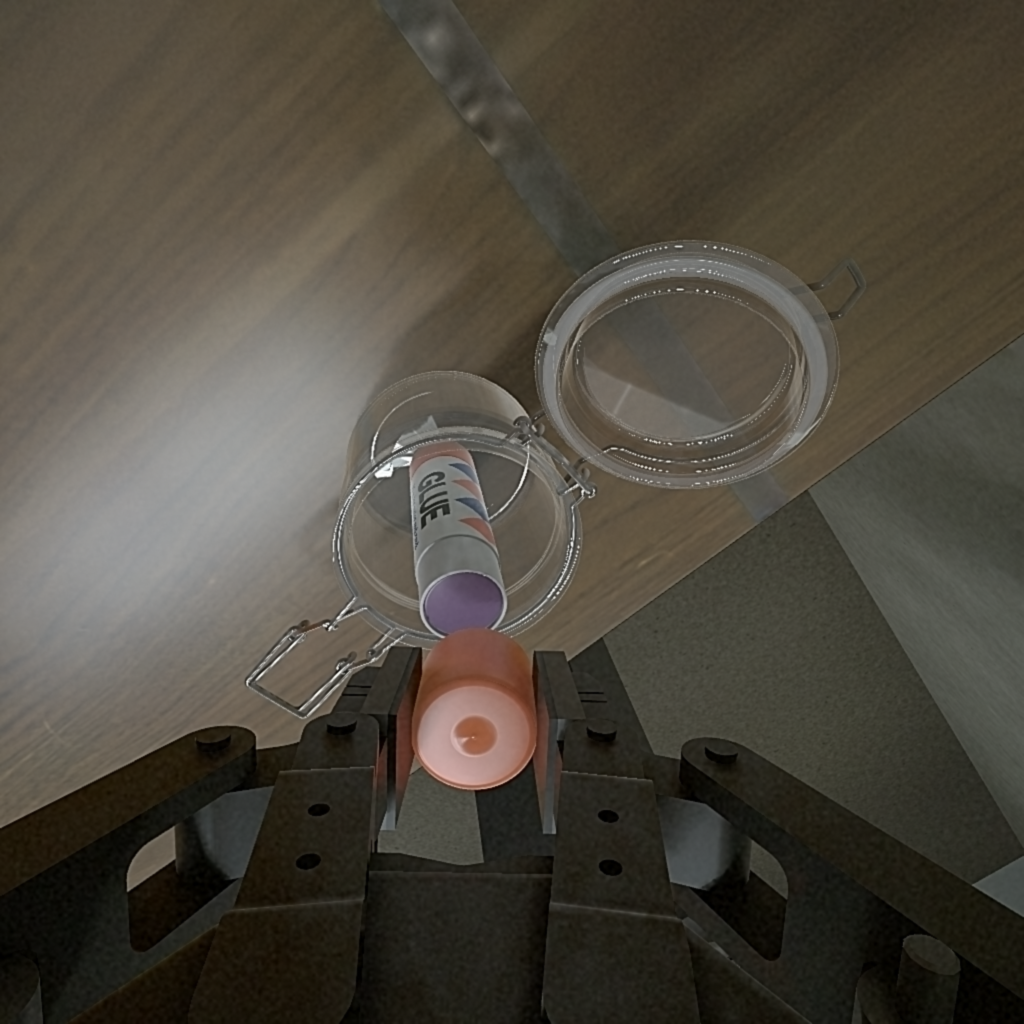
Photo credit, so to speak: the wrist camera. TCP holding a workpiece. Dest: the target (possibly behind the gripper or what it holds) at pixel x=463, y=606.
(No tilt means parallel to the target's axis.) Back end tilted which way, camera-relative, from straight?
Toward the camera.
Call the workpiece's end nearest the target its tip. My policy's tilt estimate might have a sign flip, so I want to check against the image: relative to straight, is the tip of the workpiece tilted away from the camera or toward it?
The tip is tilted away from the camera.
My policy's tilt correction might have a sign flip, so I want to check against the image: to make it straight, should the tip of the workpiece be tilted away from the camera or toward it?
The tip should be tilted toward the camera.
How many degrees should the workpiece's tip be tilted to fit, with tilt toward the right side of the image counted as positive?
-6.1°
